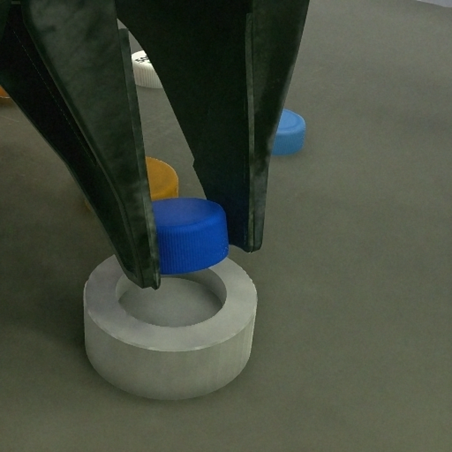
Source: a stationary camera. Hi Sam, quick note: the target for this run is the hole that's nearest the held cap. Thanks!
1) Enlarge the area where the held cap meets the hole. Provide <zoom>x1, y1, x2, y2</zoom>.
<zoom>70, 200, 260, 390</zoom>
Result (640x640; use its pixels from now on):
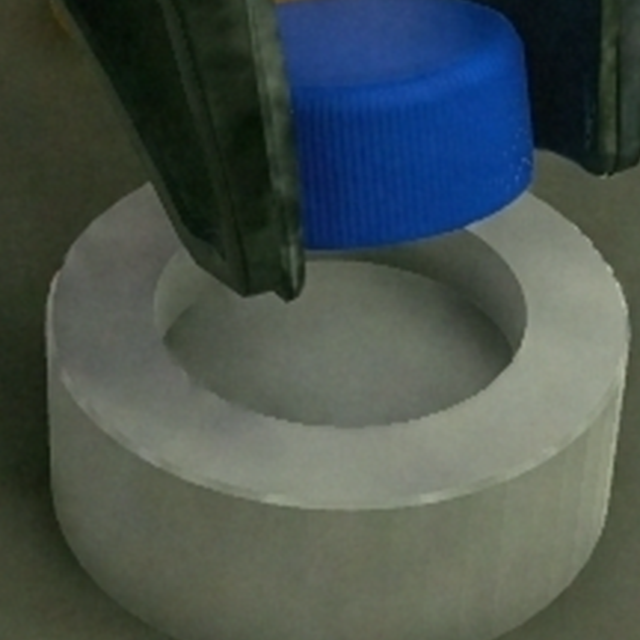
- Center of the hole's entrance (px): (341, 303)
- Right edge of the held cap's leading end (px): (534, 166)
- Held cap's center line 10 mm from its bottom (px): (351, 74)
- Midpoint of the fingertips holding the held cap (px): (374, 172)
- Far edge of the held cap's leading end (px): (369, 119)
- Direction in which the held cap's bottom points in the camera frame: [0.06, 0.94, 0.33]
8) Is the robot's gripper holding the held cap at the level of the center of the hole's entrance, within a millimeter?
No
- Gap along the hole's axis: 15.8 mm
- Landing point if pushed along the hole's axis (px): (353, 319)
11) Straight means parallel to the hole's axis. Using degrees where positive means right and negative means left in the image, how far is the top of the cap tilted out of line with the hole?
-8°
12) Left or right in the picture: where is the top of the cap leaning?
Left
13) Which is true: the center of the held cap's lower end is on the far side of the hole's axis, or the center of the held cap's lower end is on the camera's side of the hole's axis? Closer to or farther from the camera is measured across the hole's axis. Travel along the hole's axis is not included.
Camera's side
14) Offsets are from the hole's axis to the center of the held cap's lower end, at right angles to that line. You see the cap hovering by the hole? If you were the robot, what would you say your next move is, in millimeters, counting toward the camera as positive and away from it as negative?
-2.3 mm
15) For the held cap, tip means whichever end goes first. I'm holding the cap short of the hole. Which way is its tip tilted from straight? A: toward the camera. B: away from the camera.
A
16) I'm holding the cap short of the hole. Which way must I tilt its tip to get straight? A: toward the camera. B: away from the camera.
B
